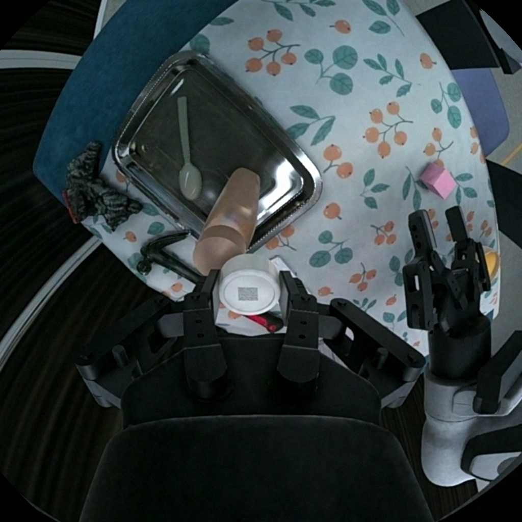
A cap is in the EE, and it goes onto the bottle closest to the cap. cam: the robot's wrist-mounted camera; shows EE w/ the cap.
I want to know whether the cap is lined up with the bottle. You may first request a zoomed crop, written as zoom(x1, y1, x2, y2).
zoom(180, 170, 350, 340)
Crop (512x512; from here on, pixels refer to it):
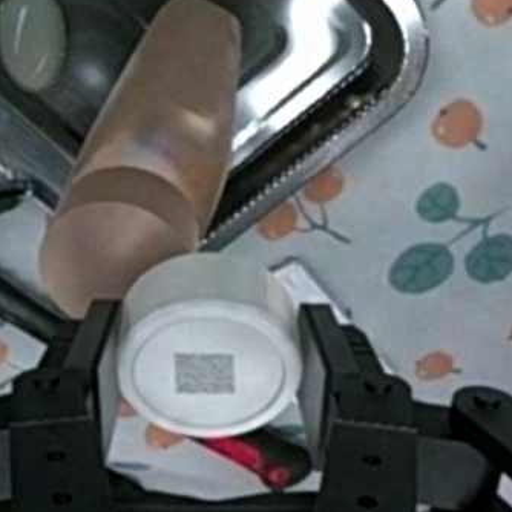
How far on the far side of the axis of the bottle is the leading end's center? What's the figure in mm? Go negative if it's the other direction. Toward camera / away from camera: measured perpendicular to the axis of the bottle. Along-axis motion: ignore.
7
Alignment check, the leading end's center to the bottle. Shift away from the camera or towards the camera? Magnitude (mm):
Towards, 7 mm
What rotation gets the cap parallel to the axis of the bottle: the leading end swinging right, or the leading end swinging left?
Right
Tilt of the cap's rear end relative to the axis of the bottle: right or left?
Right
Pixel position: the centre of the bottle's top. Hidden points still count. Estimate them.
(114, 271)
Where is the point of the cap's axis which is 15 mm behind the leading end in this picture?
(208, 368)
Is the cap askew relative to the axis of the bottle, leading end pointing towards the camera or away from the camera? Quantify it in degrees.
Towards, 1 degree
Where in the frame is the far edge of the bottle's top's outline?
(106, 332)
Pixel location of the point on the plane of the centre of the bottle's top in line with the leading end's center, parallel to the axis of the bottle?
(209, 315)
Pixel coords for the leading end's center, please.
(208, 324)
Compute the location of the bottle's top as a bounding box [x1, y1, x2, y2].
[38, 202, 192, 333]
